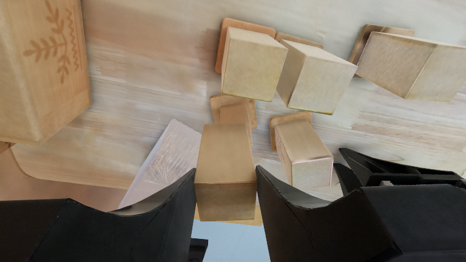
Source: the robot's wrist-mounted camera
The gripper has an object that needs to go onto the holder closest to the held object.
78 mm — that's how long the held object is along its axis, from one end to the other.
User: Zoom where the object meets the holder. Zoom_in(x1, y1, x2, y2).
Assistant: zoom_in(140, 80, 280, 220)
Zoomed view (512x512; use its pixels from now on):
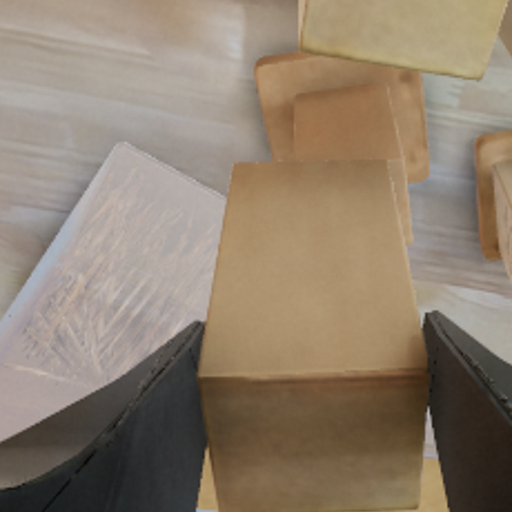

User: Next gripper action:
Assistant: Roll the object 8° counterclockwise, as seen from its rear end. Shift the object 12.5 mm right and 1.5 mm toward the camera. Then guide it straight on.

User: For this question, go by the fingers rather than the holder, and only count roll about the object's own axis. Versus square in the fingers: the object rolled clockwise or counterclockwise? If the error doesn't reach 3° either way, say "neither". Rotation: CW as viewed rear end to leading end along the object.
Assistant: neither

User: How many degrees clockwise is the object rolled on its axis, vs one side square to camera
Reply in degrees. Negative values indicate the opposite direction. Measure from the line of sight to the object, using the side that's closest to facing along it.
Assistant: -1

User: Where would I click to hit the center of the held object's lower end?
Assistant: [312, 224]

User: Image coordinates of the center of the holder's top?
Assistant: [355, 211]

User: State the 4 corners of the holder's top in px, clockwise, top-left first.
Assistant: [291, 173], [405, 157], [414, 245], [309, 260]

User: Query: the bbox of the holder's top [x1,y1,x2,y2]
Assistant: [291, 157, 414, 260]

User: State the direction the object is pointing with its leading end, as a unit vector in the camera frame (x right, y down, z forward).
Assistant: [-0.05, -0.52, 0.85]

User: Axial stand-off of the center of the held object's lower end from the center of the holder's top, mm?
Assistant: 3.2 mm

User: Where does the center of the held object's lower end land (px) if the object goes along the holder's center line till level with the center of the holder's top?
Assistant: [312, 218]
